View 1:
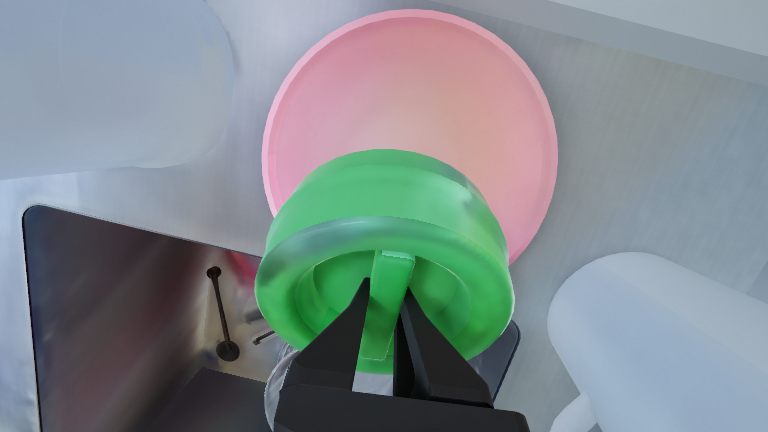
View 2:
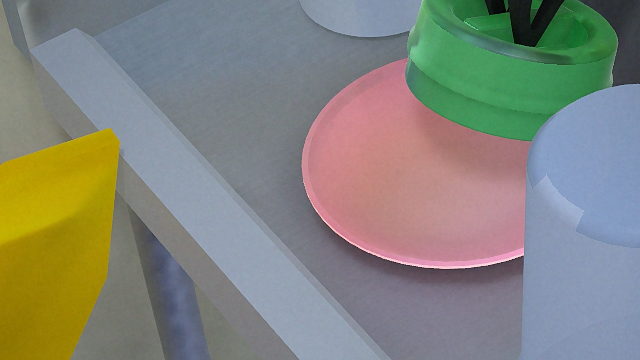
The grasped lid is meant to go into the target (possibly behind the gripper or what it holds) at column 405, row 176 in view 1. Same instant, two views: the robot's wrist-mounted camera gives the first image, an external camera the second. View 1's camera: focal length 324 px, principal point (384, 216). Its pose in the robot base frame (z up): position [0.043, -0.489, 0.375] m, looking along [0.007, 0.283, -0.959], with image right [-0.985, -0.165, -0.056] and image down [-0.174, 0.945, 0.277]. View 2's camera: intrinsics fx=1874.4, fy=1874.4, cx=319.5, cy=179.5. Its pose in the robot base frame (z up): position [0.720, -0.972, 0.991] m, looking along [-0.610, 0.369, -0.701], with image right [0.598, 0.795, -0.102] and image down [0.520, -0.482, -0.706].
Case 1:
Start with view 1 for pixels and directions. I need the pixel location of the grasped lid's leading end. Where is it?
(387, 239)

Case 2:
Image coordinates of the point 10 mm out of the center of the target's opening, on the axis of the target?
(405, 178)

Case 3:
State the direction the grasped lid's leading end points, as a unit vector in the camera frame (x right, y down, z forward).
[0.06, -0.64, 0.77]

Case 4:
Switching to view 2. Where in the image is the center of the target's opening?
(455, 152)

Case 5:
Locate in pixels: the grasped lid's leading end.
(501, 94)

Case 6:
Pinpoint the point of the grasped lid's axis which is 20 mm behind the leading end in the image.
(508, 66)

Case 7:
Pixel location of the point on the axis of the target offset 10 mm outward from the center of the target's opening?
(454, 140)

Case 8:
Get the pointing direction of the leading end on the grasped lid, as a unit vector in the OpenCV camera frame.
[-0.18, 0.87, 0.46]

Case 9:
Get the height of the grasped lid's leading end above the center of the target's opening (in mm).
30.1

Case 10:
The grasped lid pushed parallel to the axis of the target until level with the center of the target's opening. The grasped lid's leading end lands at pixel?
(502, 129)

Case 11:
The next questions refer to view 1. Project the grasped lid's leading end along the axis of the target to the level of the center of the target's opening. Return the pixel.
(389, 224)

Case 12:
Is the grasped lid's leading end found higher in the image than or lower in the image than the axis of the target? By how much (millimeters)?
34.5 mm lower

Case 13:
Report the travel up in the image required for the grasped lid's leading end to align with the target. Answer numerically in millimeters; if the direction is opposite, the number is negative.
34.5

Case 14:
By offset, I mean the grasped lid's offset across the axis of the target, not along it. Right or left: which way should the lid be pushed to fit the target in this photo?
It should be pushed to the right.

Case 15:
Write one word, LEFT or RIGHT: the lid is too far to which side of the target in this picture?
LEFT

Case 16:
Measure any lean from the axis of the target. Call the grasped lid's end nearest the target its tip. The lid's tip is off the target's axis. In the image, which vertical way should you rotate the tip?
Down
